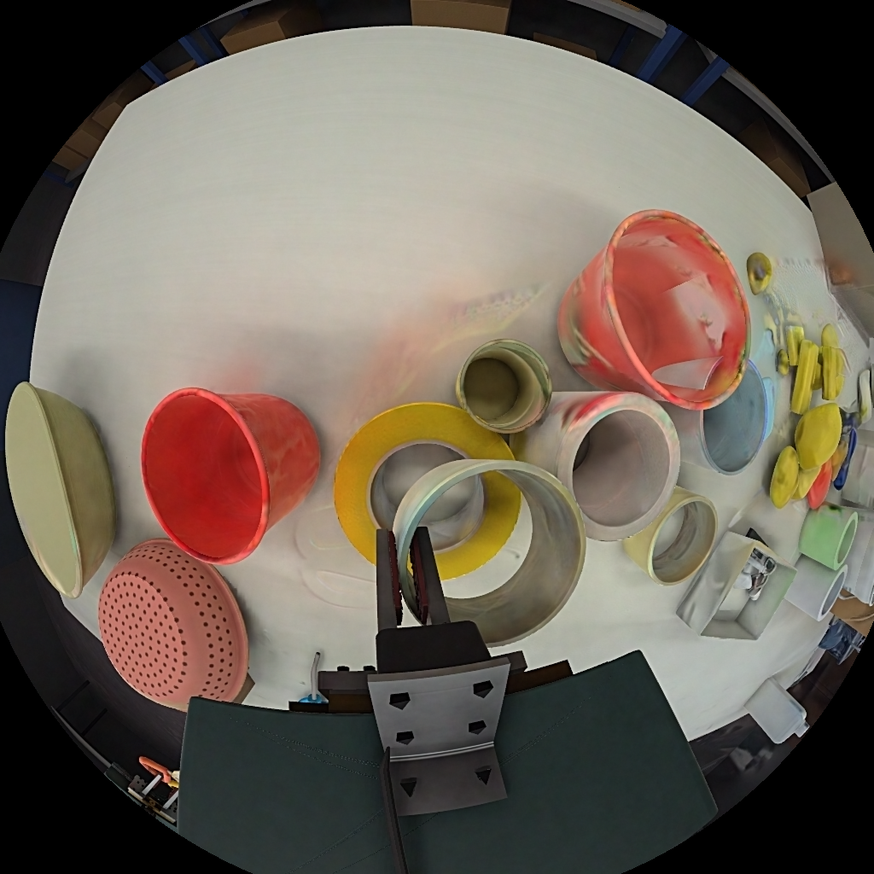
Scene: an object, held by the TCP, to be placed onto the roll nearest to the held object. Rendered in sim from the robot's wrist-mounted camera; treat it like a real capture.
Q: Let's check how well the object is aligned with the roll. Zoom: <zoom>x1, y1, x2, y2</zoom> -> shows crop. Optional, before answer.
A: <zoom>190, 270, 640, 720</zoom>
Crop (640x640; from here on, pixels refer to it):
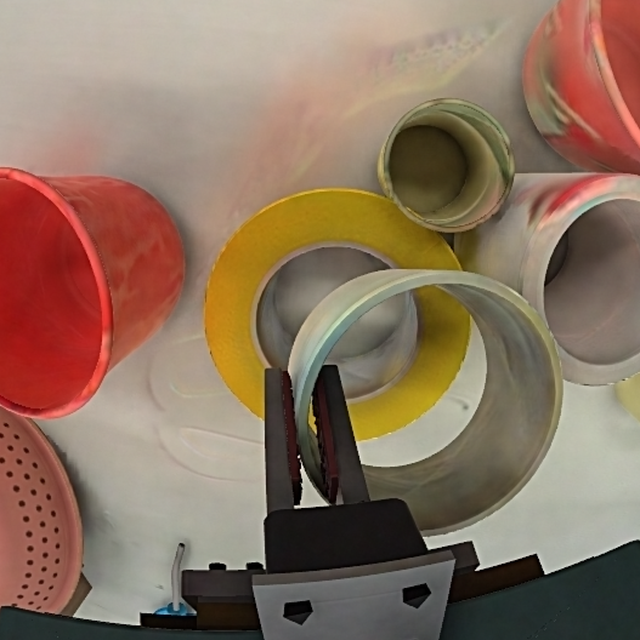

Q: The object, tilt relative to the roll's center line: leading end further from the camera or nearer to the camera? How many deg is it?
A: 10 degrees further

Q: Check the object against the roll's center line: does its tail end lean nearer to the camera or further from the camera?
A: nearer

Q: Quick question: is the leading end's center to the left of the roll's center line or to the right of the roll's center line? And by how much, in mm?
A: 26.3 mm right

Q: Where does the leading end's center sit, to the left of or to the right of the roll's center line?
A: right

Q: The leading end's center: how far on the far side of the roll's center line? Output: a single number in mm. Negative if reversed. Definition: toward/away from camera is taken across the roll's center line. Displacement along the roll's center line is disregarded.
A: 10.8

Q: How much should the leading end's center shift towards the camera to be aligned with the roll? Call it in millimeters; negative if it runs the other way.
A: 10.8

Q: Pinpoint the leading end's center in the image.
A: [397, 377]

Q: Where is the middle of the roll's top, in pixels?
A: [336, 327]

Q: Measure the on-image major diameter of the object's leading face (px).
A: 213

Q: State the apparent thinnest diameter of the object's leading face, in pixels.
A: 198

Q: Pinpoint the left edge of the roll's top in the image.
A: [203, 330]

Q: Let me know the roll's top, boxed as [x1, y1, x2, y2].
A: [204, 188, 472, 443]

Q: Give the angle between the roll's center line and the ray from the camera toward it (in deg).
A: 19

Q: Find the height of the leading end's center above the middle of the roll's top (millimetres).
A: 38.3

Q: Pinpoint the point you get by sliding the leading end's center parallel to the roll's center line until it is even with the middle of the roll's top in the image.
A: [390, 345]

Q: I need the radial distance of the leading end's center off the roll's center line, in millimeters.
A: 28.4
